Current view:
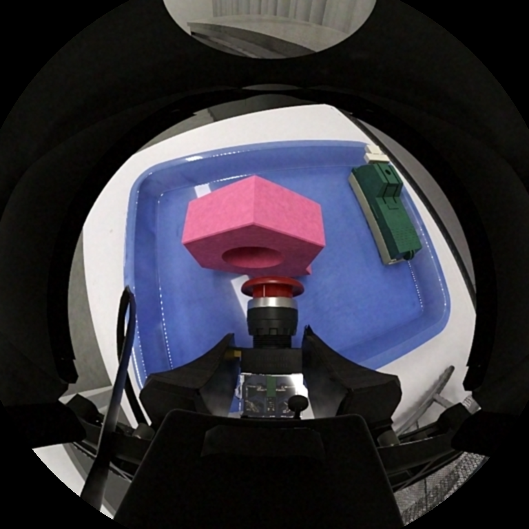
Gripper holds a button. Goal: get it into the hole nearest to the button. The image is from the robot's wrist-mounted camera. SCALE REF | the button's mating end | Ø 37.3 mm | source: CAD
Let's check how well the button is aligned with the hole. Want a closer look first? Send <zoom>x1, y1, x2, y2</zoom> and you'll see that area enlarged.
<zoom>150, 210, 400, 460</zoom>
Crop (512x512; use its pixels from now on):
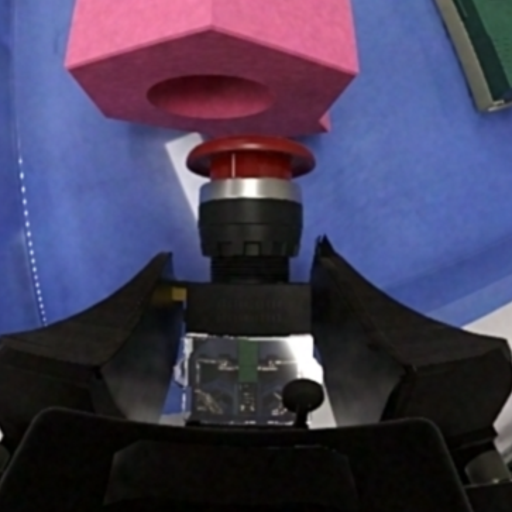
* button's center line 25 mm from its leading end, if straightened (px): (250, 234)
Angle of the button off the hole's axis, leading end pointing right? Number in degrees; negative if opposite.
1
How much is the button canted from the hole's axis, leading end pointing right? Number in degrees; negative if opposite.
1
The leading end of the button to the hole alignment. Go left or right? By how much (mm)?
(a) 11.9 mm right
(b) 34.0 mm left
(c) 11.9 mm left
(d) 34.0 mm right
c
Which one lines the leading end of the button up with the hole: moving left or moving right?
left
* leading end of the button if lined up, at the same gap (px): (210, 149)
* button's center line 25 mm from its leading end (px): (250, 234)
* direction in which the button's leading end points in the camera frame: [0.02, -0.92, 0.39]
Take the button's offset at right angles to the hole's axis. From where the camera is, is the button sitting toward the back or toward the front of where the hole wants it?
front
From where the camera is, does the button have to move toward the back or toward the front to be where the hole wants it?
back
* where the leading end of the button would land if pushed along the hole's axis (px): (250, 96)
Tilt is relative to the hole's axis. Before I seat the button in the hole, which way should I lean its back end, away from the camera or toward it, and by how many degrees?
Away from the camera, by 5 degrees.
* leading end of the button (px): (250, 147)
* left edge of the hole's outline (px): (147, 99)
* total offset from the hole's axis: 12.3 mm
